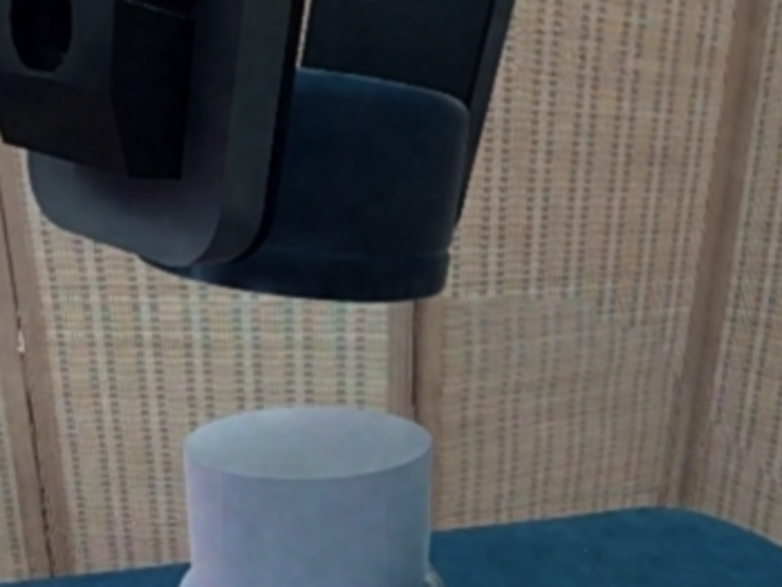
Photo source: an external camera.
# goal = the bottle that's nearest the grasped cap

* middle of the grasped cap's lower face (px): x=291, y=269
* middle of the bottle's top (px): x=307, y=435
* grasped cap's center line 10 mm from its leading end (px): x=302, y=168
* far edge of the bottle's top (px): x=305, y=404
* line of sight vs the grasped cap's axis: 81 deg
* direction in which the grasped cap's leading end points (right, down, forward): [-0.12, 0.93, 0.35]
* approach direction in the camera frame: [0.01, 0.96, 0.27]
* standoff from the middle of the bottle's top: 17.8 mm
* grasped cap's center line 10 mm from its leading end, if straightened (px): x=290, y=168
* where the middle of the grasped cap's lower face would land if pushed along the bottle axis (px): x=294, y=433

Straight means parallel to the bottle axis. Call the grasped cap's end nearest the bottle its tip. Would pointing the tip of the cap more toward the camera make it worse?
No

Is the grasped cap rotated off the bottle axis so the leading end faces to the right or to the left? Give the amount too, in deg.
7 deg left

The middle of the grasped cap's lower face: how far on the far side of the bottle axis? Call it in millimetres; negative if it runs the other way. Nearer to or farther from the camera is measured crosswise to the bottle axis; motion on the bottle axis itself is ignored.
1.1
